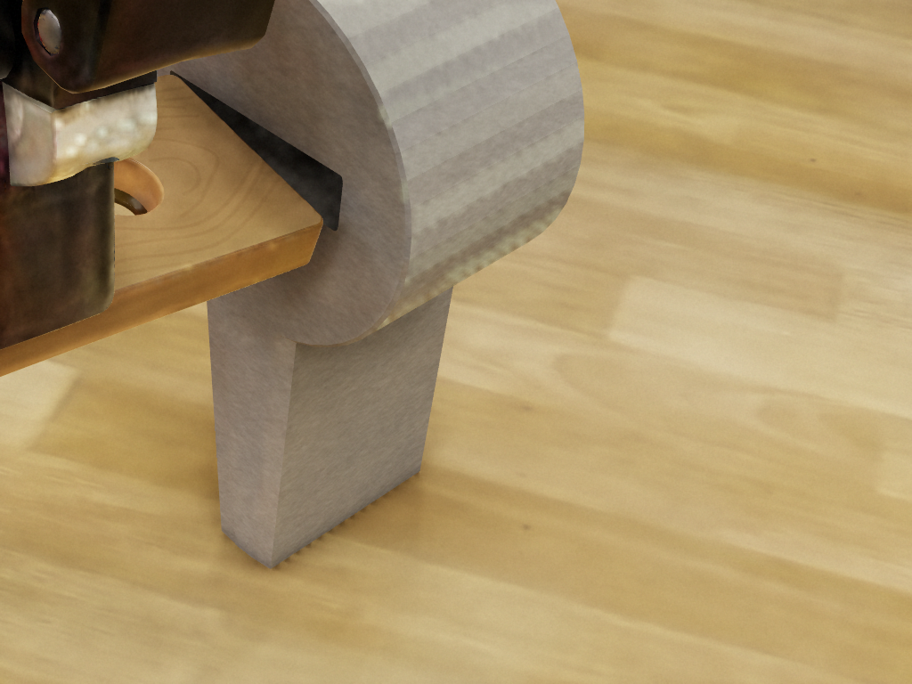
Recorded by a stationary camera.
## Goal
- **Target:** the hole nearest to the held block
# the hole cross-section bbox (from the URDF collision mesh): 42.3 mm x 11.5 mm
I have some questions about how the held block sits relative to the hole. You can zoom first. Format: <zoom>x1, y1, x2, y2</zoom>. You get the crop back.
<zoom>90, 0, 540, 450</zoom>
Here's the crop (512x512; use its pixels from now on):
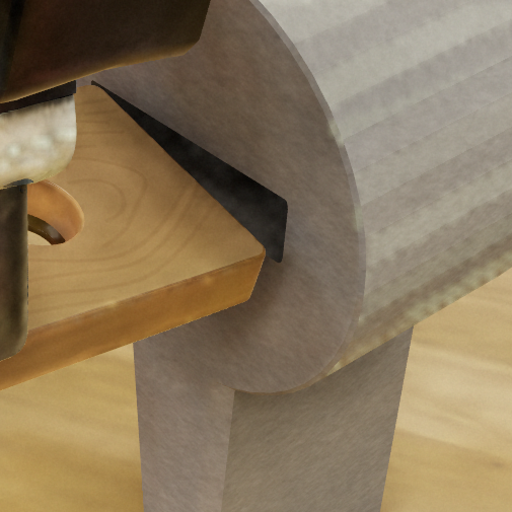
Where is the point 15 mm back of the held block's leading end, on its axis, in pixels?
x=94, y=210
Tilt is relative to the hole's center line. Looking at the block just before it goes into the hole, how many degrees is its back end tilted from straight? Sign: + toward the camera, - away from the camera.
+4°
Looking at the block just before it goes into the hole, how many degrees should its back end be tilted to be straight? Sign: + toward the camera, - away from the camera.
-4°
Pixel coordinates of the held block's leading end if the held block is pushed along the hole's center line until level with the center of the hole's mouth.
x=198, y=174
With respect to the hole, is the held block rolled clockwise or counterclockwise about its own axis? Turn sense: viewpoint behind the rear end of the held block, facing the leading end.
Clockwise
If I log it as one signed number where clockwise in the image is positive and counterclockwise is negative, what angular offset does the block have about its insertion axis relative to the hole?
11°
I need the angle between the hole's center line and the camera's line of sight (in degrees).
55
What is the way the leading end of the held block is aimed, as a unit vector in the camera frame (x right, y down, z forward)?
[0.68, -0.29, 0.67]
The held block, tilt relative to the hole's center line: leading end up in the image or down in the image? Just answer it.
Down
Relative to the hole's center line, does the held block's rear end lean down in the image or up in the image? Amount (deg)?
7° up
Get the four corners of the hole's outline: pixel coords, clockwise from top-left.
x=87, y=76, x=287, y=201, x=284, y=268, x=88, y=142
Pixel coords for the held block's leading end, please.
x=176, y=185
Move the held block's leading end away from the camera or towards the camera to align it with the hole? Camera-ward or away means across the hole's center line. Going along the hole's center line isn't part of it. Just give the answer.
Away
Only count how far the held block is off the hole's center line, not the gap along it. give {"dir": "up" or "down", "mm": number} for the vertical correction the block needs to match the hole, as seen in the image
{"dir": "up", "mm": 1.4}
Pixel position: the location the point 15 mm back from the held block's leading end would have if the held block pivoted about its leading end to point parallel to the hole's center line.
x=95, y=224
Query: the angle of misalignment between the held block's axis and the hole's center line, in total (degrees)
8
